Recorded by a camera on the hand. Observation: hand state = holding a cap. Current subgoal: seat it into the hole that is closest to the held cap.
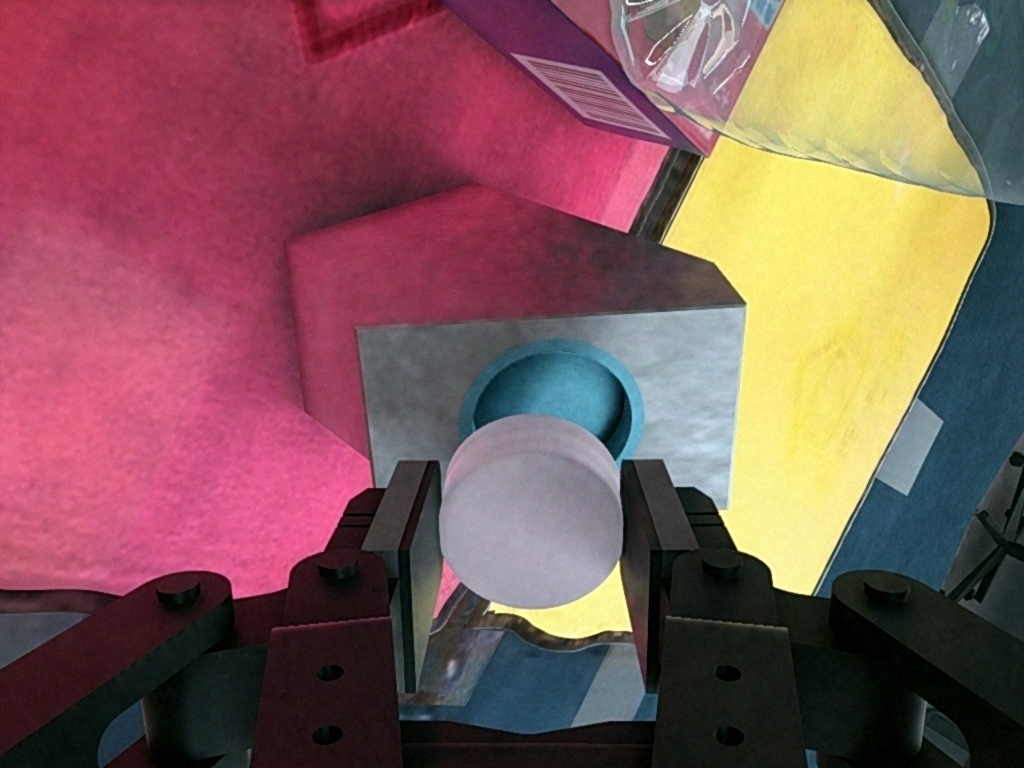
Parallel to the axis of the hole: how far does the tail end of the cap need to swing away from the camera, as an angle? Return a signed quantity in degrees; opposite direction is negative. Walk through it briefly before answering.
If it were straight, the cap would be seen about 34° from end-on
It's seen about 33° from end-on
Its tail end leans 34 - 33 = 1° toward the camera, so its leading end points away from the camera
Answer: +1
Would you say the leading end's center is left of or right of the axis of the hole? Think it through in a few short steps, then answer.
Leading end at (532, 490), hole at (552, 424)
Gap along the axis ≈ 26.6 mm
Pushed straight in, it lands at (522, 421)
Its miss has a component of 29.4 px left
Scale that way ≈ 4.73 px/mm
Offset = 29.4 / 4.73 = 6.2 mm
Answer: Left
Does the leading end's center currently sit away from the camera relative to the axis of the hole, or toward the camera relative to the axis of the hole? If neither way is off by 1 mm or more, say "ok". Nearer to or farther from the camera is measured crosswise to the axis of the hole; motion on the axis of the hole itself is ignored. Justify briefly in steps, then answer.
Leading end at (532, 490), hole at (552, 424)
Gap along the axis ≈ 26.6 mm
Pushed straight in, it lands at (522, 421)
Its miss has a component of 8.4 px toward the camera
Scale that way ≈ 4.11 px/mm
Offset = 8.4 / 4.11 = 2.0 mm
Answer: Toward
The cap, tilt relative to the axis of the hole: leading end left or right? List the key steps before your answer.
Leading end at (532, 490)
10 mm back along its center line: (531, 522)
If it were straight, that would be at (537, 522)
The difference has a component of 6.4 px left
At about 5.71 px/mm, that's 6.4 / 5.71 = 1.1 mm
Its tail end leans asin(1.1 / 10) = 6° that way, so its leading end points right
Answer: Right
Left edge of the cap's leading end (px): (447, 501)
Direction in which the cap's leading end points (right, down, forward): [0.05, -0.45, 0.89]
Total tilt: 7 deg
